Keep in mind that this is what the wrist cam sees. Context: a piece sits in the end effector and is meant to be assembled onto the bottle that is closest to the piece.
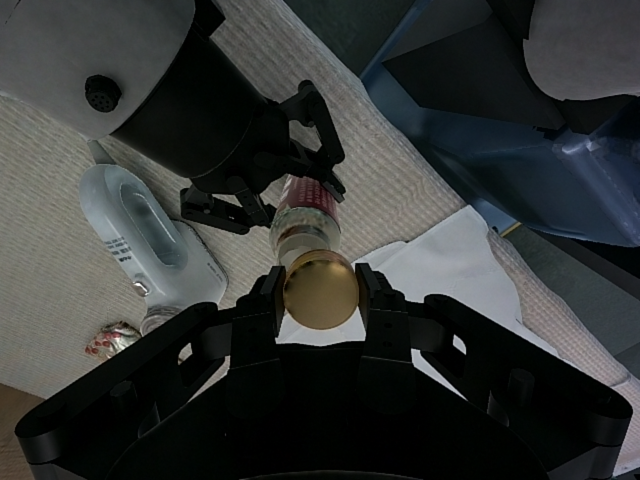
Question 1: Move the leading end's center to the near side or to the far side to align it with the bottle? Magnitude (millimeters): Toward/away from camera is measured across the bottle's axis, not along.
0.0 mm

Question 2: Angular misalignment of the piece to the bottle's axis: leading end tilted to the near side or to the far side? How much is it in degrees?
14 degrees to the far side
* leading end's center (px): (321, 282)
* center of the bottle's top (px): (303, 270)
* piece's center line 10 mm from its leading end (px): (321, 289)
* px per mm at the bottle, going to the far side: 1.3
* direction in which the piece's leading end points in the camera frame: [0.00, -0.26, 0.97]
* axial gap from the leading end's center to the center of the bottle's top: 12.4 mm
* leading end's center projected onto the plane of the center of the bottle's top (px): (320, 270)
